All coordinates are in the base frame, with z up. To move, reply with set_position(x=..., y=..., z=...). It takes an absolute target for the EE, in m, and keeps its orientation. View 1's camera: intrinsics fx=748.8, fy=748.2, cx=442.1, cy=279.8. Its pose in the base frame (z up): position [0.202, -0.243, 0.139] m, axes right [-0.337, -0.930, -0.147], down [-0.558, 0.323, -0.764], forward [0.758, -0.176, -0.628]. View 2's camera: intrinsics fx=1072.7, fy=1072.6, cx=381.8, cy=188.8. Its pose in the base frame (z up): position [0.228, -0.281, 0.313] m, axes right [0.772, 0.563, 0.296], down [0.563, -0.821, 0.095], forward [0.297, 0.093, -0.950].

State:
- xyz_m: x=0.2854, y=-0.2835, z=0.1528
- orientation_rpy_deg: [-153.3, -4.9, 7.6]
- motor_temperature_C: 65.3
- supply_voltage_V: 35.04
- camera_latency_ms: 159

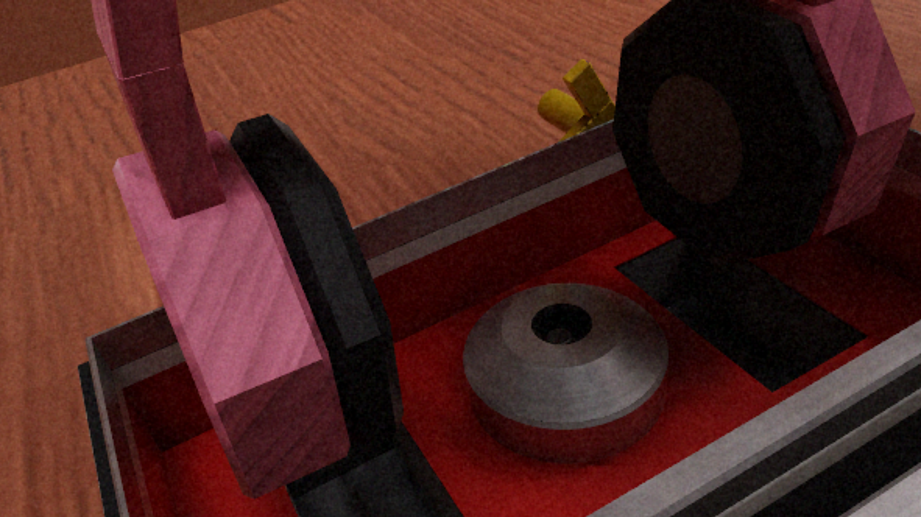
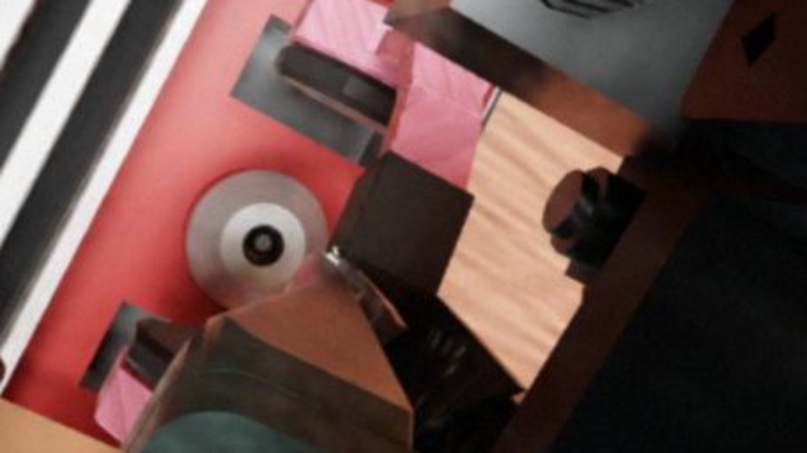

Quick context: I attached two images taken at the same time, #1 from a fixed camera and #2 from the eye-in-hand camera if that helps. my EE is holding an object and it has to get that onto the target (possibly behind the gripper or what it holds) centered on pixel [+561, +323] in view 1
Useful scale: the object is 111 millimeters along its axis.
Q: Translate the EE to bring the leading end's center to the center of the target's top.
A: set_position(x=0.2863, y=-0.2901, z=0.1447)

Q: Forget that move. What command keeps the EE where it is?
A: set_position(x=0.2854, y=-0.2835, z=0.1528)
